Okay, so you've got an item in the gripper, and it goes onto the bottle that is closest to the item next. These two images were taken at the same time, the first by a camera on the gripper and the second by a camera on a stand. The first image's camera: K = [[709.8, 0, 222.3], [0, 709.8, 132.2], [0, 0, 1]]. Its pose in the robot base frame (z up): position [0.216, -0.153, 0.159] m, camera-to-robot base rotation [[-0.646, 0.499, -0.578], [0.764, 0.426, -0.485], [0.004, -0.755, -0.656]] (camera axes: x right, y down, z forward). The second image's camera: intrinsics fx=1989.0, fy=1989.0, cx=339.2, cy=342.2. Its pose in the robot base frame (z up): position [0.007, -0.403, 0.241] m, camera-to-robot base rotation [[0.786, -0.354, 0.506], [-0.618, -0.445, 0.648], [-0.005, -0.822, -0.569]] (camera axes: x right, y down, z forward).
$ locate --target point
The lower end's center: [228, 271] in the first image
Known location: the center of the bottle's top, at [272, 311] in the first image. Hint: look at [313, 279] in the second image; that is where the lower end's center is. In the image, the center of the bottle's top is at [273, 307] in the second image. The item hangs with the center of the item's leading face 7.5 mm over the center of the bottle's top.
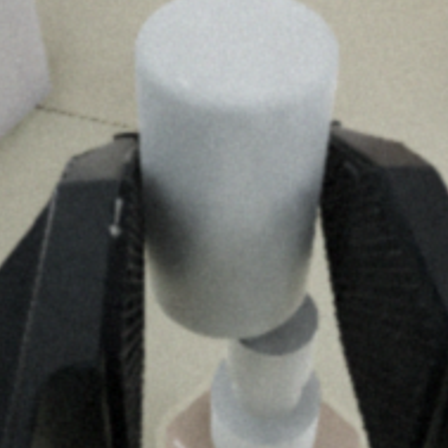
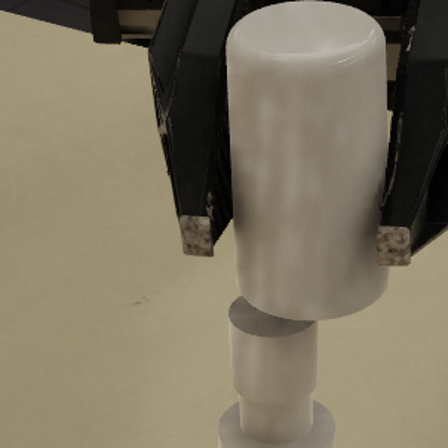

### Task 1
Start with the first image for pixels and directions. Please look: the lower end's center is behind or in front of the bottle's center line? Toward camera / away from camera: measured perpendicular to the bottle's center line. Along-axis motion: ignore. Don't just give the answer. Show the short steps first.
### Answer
The first image: lower end at [228, 271], bottle at [272, 311]
The second image: lower end at [313, 279], bottle at [273, 307]
Let g be the gap along the axis, d the offset away from the first image's camera, and s the offset to the right in the first image
s ≈ -7.2 mm
In the first image it looks 5.1 mm out along the axis: 0.57 g + 0.82 d + 0.04 s = 5.1
In the second image it looks 4.3 mm out along the axis: 0.83 g - 0.53 d + 0.17 s = 4.3
Solving: g = 7.5 mm, d = 1.3 mm
Answer: behind
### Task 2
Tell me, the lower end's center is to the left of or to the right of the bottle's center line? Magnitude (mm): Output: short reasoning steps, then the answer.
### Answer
Lower end at [228, 271], bottle at [272, 311]
Gap along the axis ≈ 7.5 mm
Pushed straight on, it lands at [227, 301]
Its miss has a component of 45.9 px to the left
Scale that way ≈ 6.4 px/mm
Offset = 45.9 / 6.4 = 7.2 mm
Answer: 7.2 mm left
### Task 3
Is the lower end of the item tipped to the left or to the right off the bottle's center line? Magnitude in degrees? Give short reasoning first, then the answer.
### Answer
Lower end at [228, 271]
30 mm back along its center line: [234, 119]
If it were straight, that would be at [230, 118]
The difference has a component of 3.9 px to the right
At about 8.14 px/mm, that's 3.9 / 8.14 = 0.5 mm
Its tail end leans asin(0.5 / 30) = 1° that way, so its lower end points to the left
Answer: 1 deg left
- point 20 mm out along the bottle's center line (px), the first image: [280, 225]
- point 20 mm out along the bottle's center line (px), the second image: [270, 199]
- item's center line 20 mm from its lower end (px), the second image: [309, 166]
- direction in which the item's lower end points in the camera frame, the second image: [0.02, 0.83, 0.56]
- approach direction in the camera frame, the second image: [0.00, 0.82, 0.57]
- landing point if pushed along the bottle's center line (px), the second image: [313, 318]
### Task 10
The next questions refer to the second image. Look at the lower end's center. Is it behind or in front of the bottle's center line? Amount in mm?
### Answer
3.5 mm in front
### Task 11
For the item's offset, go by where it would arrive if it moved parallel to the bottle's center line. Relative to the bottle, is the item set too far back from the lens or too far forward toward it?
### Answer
Too far forward toward the lens, 3.5 mm.
